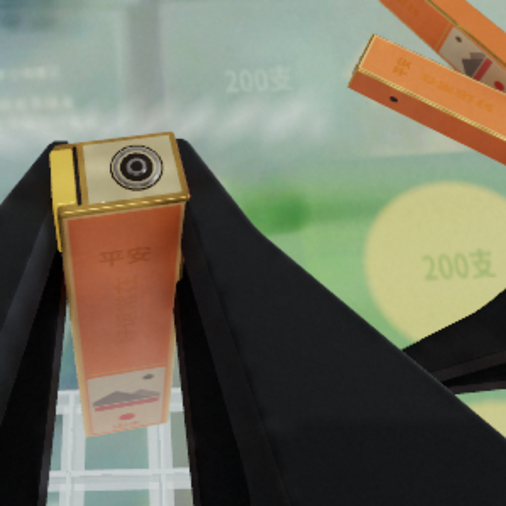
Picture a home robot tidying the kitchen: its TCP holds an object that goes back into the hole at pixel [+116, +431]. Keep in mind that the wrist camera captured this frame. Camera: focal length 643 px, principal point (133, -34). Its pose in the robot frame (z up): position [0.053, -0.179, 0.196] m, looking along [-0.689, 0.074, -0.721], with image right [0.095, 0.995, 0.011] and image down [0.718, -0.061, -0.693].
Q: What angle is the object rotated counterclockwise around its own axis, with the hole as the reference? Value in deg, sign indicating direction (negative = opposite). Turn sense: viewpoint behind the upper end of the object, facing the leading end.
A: 6.5
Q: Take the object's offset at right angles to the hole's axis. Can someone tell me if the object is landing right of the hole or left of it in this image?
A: It's landing right of it.
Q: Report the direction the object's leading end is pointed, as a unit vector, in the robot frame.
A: [0.15, -0.01, -0.99]
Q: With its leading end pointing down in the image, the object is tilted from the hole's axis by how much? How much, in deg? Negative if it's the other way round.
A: 8.7
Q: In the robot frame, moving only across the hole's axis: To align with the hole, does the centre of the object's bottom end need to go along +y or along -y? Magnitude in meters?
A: -y, 0.002 m
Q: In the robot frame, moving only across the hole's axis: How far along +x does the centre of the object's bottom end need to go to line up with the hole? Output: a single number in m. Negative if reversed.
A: 0.005
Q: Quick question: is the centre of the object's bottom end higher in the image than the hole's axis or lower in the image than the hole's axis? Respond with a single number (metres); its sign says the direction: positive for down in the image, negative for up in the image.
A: -0.005
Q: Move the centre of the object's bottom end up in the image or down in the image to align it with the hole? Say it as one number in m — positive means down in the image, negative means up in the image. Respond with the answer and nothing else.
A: 0.005
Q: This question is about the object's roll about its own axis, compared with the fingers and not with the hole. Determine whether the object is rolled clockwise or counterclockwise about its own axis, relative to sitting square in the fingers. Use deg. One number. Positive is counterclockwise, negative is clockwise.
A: 7.7
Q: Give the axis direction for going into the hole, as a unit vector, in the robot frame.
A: [0.00, 0.00, -1.00]
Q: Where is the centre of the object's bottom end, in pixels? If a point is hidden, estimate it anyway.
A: (123, 400)
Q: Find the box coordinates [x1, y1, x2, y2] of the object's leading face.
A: [80, 364, 169, 439]
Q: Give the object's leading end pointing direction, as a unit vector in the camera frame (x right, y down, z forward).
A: [0.00, 0.79, 0.61]
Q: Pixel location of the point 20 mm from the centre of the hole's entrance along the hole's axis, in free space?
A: (115, 412)
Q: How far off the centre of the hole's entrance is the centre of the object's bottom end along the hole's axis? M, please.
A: Can't tell exactly from nearly end-on: roughly 0.000 to 0.011 m. A look from the side would help.
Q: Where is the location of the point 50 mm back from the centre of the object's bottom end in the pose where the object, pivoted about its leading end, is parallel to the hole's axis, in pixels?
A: (123, 333)
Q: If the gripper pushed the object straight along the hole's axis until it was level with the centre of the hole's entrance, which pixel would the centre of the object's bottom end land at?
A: (123, 403)
